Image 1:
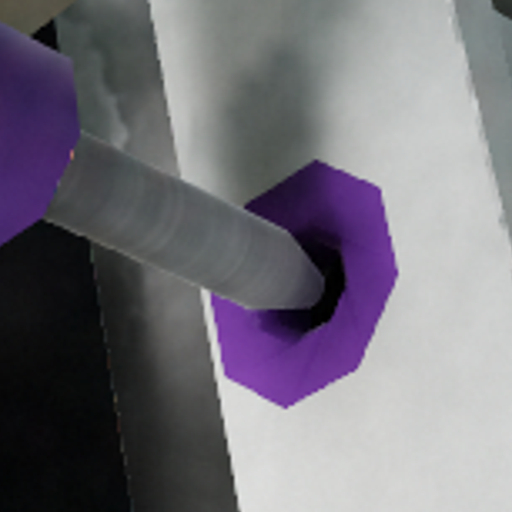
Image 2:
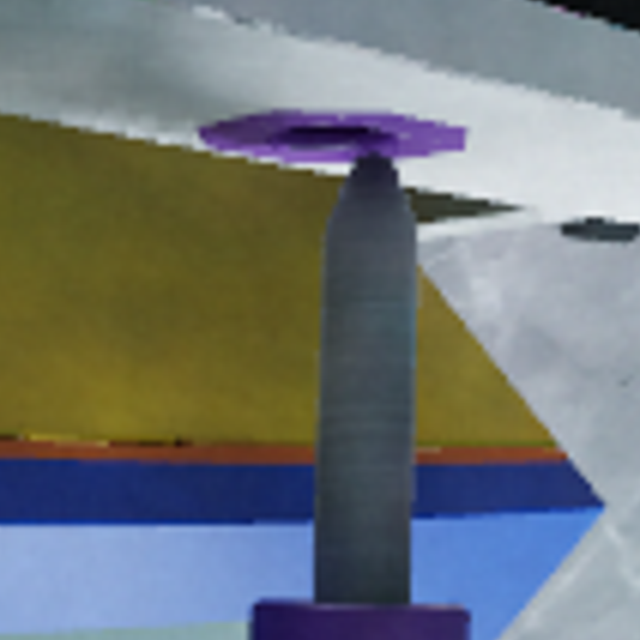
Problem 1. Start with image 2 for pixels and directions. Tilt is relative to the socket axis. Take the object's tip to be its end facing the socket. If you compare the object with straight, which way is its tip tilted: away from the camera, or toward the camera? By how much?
Away from the camera, 3 degrees

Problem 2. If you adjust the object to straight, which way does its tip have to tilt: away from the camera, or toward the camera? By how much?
Toward the camera, 3 degrees

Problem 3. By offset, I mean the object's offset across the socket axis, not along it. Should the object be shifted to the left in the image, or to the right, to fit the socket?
It should be shifted to the left.

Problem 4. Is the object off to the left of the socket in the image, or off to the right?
It's off to the right.

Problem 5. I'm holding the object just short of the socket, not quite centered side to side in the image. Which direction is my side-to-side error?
Rightward.

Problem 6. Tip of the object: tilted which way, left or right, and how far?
2° to the right

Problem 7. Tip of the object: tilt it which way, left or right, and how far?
2° to the left
